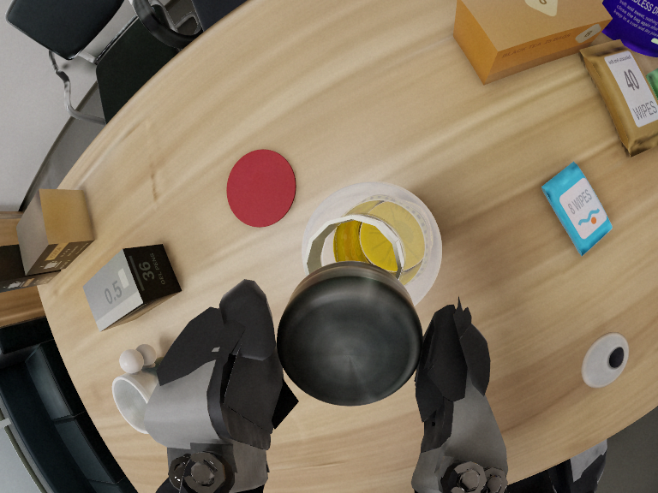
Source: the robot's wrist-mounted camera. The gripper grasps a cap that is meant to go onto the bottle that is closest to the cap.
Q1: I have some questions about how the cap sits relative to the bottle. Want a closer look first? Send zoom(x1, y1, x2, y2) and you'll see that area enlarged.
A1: zoom(240, 170, 510, 440)
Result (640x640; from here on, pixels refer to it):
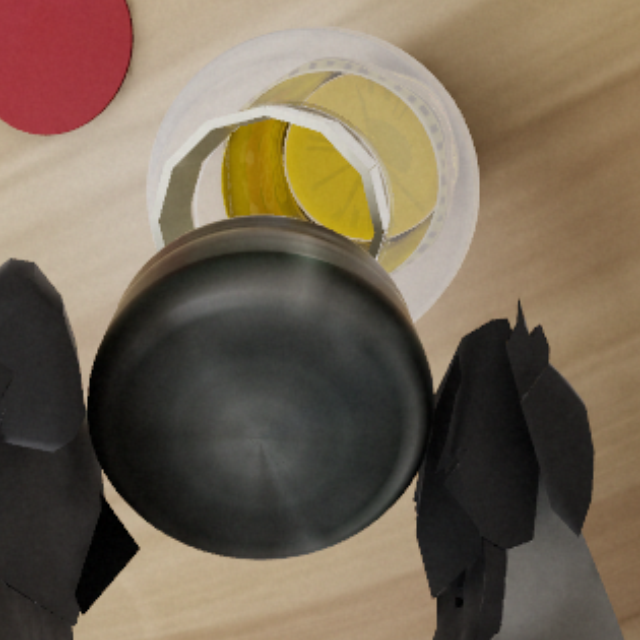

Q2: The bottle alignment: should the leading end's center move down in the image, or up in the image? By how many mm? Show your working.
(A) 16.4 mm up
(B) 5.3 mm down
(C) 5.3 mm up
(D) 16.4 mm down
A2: Leading end at (262, 361), bottle at (262, 226)
Gap along the axis ≈ 13.4 mm
Pushed straight on, it lands at (281, 334)
Its miss has a component of 106.7 px down in the image
Scale that way ≈ 6.52 px/mm
Offset = 106.7 / 6.52 = 16.4 mm
Final answer: A

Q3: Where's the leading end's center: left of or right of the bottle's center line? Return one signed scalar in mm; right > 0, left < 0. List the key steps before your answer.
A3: Leading end at (262, 361), bottle at (262, 226)
Gap along the axis ≈ 13.4 mm
Pushed straight on, it lands at (281, 334)
Its miss has a component of 19.7 px right
Scale that way ≈ 6.56 px/mm
Offset = 19.7 / 6.56 = 3.0 mm
Final answer: 3.0

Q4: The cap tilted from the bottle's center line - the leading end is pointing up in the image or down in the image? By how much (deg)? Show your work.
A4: Leading end at (262, 361)
10 mm back along its center line: (261, 396)
If it were straight, that would be at (244, 386)
The difference has a component of 9.9 px down in the image
At about 7.53 px/mm, that's 9.9 / 7.53 = 1.3 mm
Its back end leans asin(1.3 / 10) = 7° that way, so its leading end points up in the image
Final answer: up, 7°

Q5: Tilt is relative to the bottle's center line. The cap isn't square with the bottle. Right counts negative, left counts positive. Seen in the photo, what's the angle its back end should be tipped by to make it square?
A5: 12°

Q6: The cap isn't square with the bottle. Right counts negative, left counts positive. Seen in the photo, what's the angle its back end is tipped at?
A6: -12°
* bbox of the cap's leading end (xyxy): [111, 213, 414, 486]
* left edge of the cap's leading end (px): (110, 360)
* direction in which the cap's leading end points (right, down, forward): [0.07, -0.22, 0.97]
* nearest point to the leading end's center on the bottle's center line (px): (241, 241)
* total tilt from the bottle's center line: 14°
